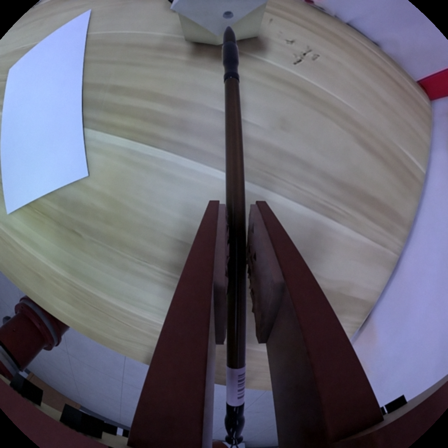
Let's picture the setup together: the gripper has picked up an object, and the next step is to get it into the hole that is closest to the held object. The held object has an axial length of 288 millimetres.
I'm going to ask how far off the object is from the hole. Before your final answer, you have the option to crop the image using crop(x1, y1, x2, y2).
crop(170, 0, 270, 100)
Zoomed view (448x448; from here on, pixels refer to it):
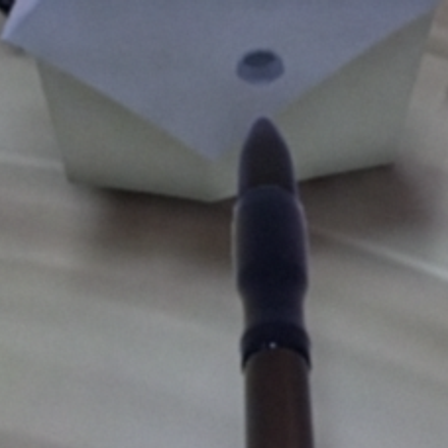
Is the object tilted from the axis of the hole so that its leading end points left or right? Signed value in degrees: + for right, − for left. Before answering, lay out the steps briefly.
Leading end at (262, 116)
50 mm back along its center line: (271, 262)
If it were straight, that would be at (286, 266)
The difference has a component of 15.0 px left
At about 7.61 px/mm, that's 15.0 / 7.61 = 2.0 mm
Its tail end leans asin(2.0 / 50) = 2° that way, so its leading end points right
=> 2
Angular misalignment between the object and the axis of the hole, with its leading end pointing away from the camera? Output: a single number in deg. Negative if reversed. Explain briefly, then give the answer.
If it were straight, the object would be seen about 26° from end-on
It's seen about 25° from end-on
Its tail end leans 26 - 25 = 1° toward the camera, so its leading end points away from the camera
=> 1
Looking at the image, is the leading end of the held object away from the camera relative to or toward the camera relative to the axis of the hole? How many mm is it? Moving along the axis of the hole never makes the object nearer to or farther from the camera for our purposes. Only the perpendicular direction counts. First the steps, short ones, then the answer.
Leading end at (262, 116), hole at (259, 67)
Gap along the axis ≈ 18.2 mm
Pushed straight in, it lands at (256, 79)
Its miss has a component of 11.8 px away from the camera
Scale that way ≈ 4.31 px/mm
Offset = 11.8 / 4.31 = 2.7 mm
=> Away, 2.7 mm
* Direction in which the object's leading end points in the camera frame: [-0.01, -0.99, 0.14]
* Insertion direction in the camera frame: [-0.05, -0.99, 0.12]
